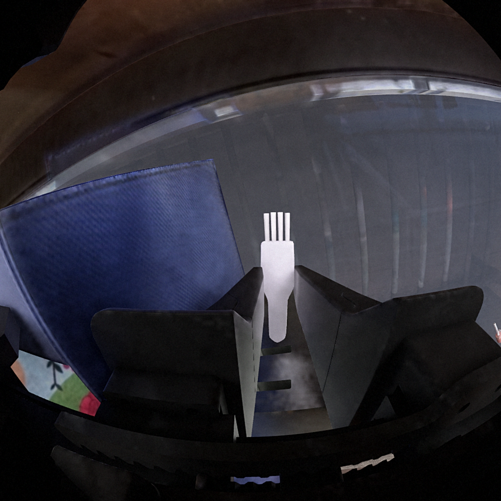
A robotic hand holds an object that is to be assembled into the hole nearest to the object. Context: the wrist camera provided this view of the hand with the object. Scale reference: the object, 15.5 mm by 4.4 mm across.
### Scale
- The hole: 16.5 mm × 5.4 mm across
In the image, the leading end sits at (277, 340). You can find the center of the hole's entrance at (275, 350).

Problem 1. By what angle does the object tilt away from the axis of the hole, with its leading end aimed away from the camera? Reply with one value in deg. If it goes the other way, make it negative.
-11

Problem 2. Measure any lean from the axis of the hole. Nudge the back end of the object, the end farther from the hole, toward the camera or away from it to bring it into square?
Toward the camera

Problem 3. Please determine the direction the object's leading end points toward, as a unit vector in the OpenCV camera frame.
[0.03, 0.99, 0.14]

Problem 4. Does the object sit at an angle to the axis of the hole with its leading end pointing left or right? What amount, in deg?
14° left

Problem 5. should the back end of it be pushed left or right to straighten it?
left

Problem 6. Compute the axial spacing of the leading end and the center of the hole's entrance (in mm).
6.7

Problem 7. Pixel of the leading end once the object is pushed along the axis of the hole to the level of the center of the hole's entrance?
(280, 349)

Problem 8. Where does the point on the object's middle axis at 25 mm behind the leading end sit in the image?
(277, 293)

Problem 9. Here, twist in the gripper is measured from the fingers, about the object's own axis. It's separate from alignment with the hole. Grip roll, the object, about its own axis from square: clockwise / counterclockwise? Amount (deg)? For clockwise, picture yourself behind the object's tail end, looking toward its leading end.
11° clockwise

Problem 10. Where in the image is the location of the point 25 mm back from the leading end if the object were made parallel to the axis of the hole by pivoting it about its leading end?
(266, 300)
